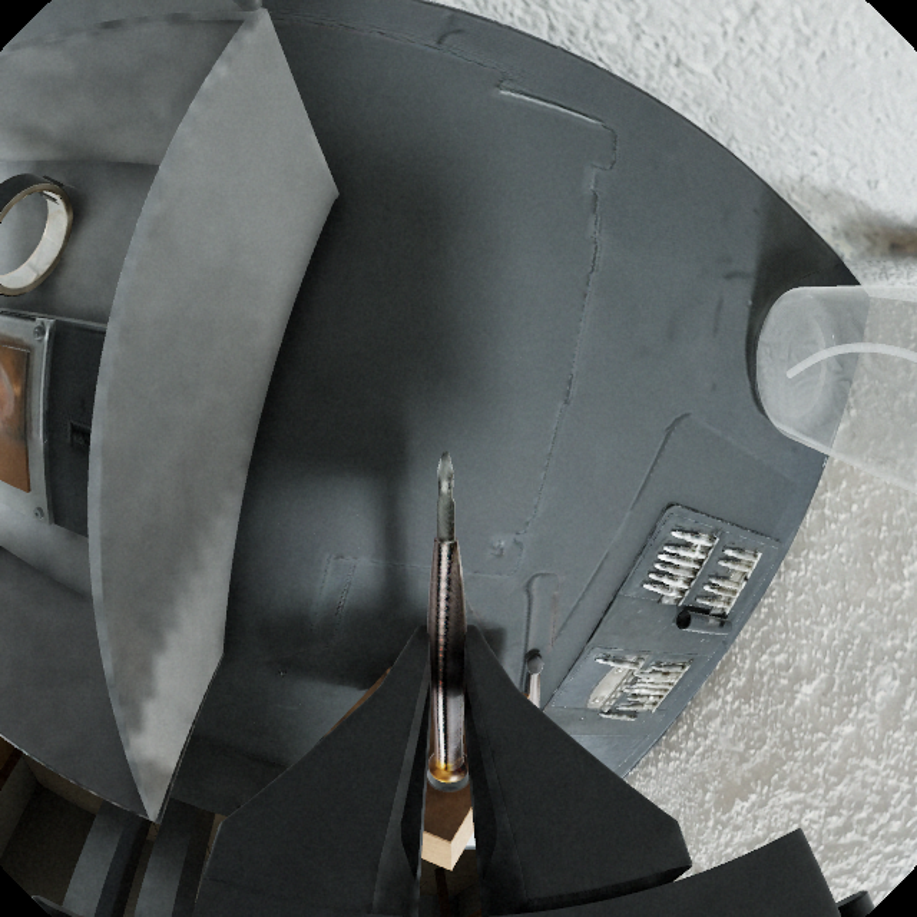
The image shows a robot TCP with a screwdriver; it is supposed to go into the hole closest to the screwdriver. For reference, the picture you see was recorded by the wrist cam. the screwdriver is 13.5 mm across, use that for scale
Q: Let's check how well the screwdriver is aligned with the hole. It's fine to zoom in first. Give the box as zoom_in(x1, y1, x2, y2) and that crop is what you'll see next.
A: zoom_in(380, 650, 540, 810)
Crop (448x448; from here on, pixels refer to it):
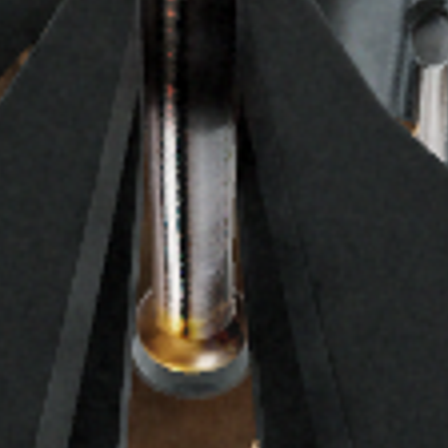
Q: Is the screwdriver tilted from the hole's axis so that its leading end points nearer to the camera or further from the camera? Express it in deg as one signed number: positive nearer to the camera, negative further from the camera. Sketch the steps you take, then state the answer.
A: If it were straight, the screwdriver would be seen about 32° from end-on
It's seen about 32° from end-on
Its tail end leans 32 - 32 = 0°
Answer: 0
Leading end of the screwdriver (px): [194, 332]
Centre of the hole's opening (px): [192, 346]
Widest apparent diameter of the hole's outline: 119 px
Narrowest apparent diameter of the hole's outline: 93 px
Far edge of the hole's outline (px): [192, 300]
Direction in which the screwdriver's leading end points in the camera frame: [-0.01, 0.96, 0.27]
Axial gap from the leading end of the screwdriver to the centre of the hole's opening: 6.0 mm
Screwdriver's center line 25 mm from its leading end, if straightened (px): [193, 213]
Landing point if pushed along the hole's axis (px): [194, 356]
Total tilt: 1 degree
